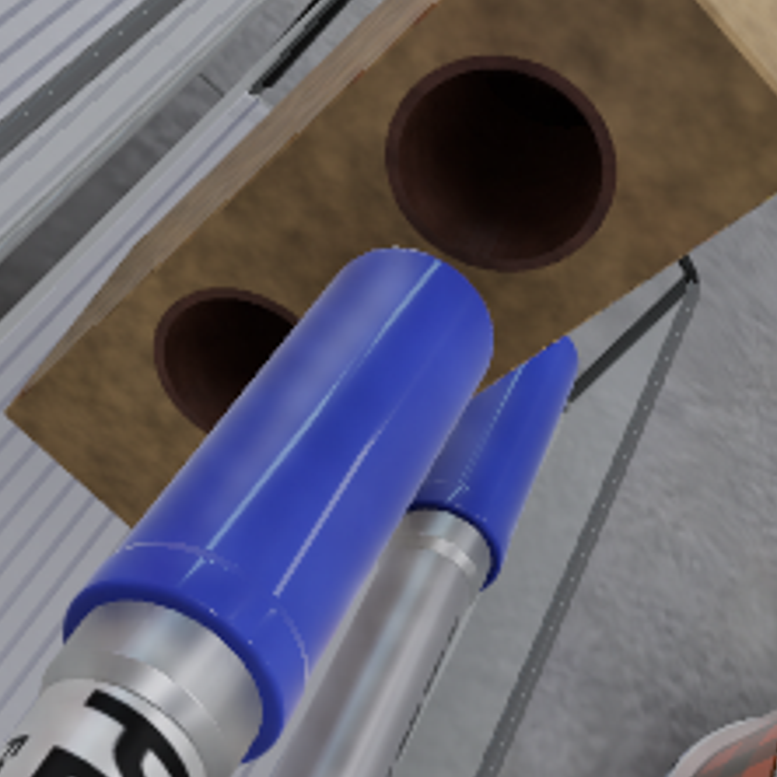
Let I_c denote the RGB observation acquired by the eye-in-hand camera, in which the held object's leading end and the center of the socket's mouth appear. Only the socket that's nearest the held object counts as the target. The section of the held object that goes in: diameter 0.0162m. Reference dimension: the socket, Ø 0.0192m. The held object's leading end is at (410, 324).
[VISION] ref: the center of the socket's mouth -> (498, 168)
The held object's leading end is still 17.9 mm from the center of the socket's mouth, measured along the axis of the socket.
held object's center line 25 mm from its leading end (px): (297, 491)
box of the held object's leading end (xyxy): [328, 244, 495, 399]
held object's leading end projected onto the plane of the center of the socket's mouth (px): (464, 221)
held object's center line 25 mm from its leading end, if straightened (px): (318, 501)
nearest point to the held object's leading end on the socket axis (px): (445, 270)
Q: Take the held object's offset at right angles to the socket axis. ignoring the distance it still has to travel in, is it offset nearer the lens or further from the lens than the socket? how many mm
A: further from the lens, 7 mm
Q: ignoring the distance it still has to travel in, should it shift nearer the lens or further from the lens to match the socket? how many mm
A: nearer the lens, 7 mm
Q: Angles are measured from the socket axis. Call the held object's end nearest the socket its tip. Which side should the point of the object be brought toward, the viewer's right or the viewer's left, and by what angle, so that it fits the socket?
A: The viewer's left, 4°
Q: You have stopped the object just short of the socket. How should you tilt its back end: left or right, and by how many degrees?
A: Right, 4°
